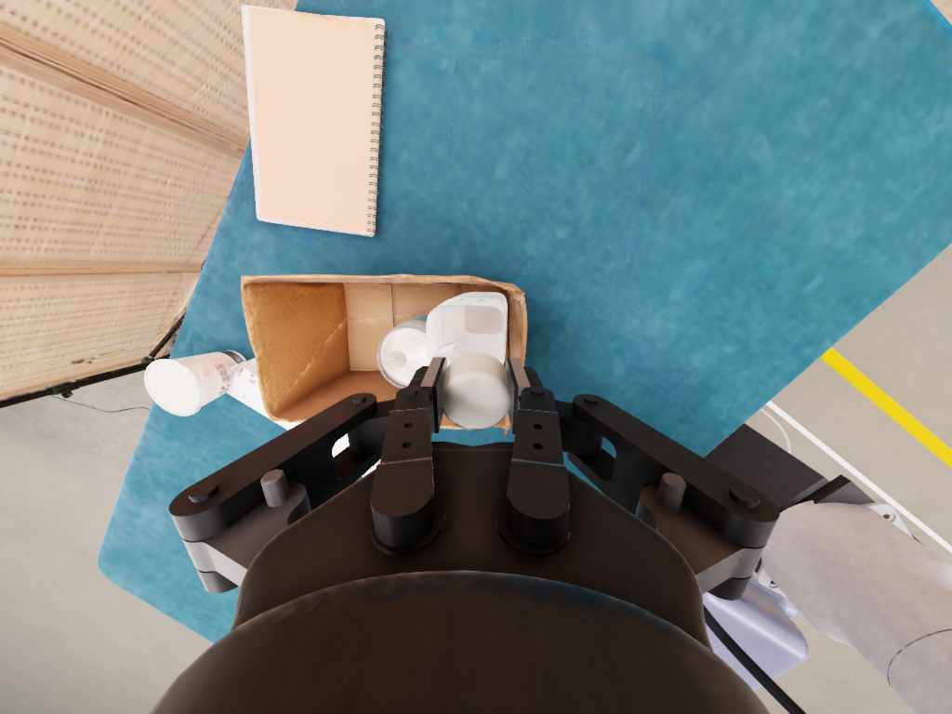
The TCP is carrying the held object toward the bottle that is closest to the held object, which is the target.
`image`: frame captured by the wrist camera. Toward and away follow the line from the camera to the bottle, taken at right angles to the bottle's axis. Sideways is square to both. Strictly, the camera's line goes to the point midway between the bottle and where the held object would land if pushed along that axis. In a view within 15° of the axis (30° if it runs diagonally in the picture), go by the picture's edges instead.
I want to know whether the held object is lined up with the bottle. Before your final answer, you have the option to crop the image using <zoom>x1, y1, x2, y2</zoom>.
<zoom>380, 270, 570, 460</zoom>
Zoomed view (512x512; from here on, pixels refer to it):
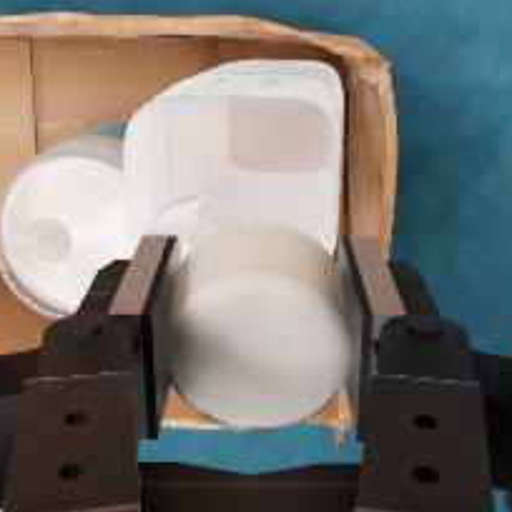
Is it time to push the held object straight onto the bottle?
No. Tilt the held object's back end 9 degrees to the left and 6 degrees toward the viewer, pivoting on its leading end. Move the held object 13.5 mm to the left and 7.0 mm away from the viewer. Then guide it straight on.
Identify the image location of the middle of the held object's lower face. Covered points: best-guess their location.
(259, 298)
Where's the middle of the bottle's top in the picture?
(193, 277)
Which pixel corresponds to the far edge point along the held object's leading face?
(226, 363)
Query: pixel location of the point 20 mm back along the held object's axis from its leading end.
(257, 357)
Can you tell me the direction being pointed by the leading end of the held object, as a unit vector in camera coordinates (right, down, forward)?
[0.02, -0.43, 0.90]
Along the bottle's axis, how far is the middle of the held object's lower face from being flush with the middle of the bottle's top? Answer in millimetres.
13.5 mm
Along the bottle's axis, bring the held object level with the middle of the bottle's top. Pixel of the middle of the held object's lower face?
(266, 275)
